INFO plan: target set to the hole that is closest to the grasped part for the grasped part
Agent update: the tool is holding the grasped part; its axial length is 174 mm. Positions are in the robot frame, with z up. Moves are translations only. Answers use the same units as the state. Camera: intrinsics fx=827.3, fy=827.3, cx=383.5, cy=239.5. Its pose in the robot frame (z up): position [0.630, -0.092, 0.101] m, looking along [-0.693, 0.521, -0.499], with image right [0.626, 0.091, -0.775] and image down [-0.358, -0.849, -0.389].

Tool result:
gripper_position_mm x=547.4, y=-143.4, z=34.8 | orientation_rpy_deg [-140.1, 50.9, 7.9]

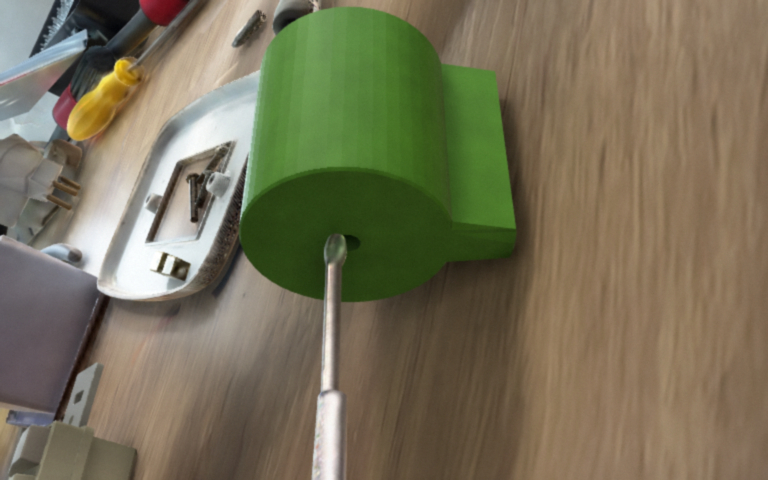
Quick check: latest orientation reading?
[-140.1, 50.9, 7.9]
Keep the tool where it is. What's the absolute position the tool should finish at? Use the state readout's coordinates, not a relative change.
x=547.4, y=-143.4, z=34.8
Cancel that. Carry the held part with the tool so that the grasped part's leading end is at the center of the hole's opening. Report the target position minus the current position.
x=-1.0, y=0.8, z=-3.1
